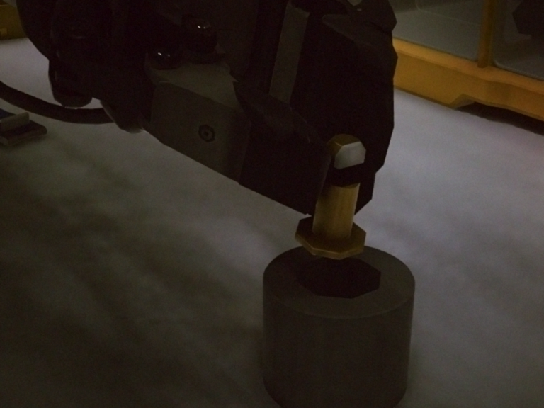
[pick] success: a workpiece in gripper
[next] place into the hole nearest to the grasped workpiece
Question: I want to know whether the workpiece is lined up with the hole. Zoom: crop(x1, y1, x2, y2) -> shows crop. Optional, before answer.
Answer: crop(180, 98, 490, 408)
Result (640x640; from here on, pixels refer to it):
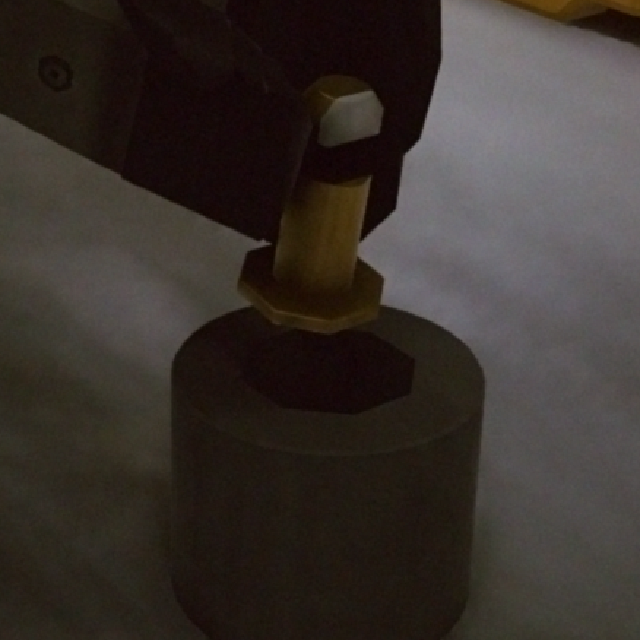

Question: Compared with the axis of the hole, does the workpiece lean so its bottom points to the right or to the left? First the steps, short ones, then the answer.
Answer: Bottom at [309, 292]
20 mm back along its center line: [332, 156]
If it were straight, that would be at [315, 147]
The difference has a component of 18.1 px to the right
At about 8.21 px/mm, that's 18.1 / 8.21 = 2.2 mm
Its rear end leans asin(2.2 / 20) = 6° that way, so its bottom points to the left
Final answer: left

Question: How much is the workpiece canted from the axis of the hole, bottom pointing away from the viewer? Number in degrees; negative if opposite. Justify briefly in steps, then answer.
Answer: If it were straight, the workpiece would be seen about 63° from end-on
It's seen about 57° from end-on
Its rear end leans 63 - 57 = 6° toward the viewer, so its bottom points away from the viewer
Final answer: 6

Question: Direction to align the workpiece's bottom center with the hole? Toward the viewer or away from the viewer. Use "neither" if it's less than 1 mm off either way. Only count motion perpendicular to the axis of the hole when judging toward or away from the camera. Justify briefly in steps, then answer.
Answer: Bottom at [309, 292], hole at [327, 368]
Gap along the axis ≈ 13.3 mm
Pushed straight in, it lands at [306, 383]
Its miss has a component of 15.7 px toward the viewer
Scale that way ≈ 3.77 px/mm
Offset = 15.7 / 3.77 = 4.2 mm
Final answer: away
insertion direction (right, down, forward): [0.00, 0.91, 0.42]
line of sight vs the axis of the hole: 61°
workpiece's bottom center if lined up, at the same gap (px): [331, 278]
